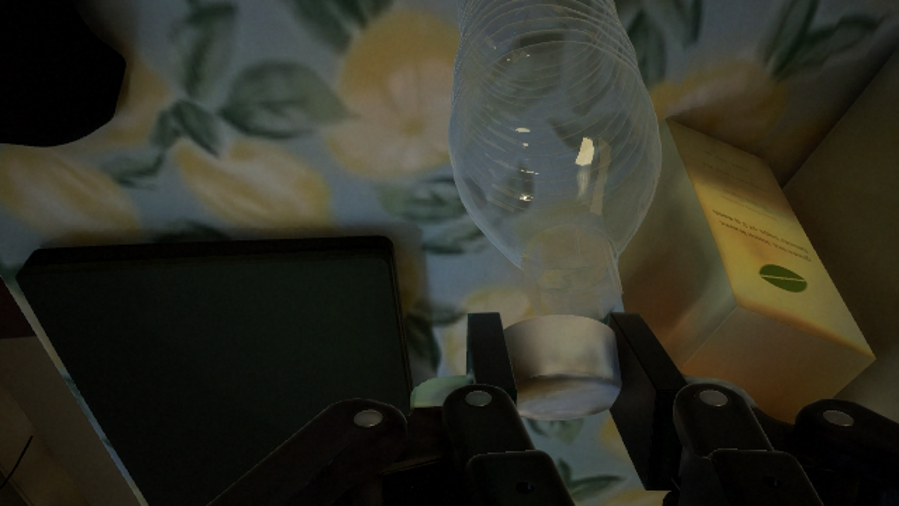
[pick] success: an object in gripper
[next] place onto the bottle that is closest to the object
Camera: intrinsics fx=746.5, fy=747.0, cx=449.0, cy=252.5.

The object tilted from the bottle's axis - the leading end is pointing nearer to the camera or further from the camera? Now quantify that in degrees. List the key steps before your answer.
If it were straight, the object would be seen about 46° from end-on
It's seen about 65° from end-on
Its tail end leans 65 - 46 = 19° further from the camera, so its leading end points nearer to the camera
=> nearer, 19°

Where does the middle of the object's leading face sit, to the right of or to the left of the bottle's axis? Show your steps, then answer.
Leading end at [553, 341], bottle at [573, 292]
Gap along the axis ≈ 13.8 mm
Pushed straight on, it lands at [549, 299]
Its miss has a component of 25.1 px to the left
Scale that way ≈ 4.22 px/mm
Offset = 25.1 / 4.22 = 5.9 mm
=> left

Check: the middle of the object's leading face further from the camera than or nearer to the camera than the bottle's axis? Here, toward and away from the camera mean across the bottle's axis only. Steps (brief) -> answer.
Leading end at [553, 341], bottle at [573, 292]
Gap along the axis ≈ 13.8 mm
Pushed straight on, it lands at [549, 299]
Its miss has a component of 4.7 px further from the camera
Scale that way ≈ 3.07 px/mm
Offset = 4.7 / 3.07 = 1.5 mm
=> further

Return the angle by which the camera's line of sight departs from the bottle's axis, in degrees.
43°

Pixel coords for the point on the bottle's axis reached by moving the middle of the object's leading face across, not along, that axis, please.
[579, 333]

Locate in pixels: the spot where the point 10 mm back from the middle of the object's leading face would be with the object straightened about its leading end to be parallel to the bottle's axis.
[556, 374]
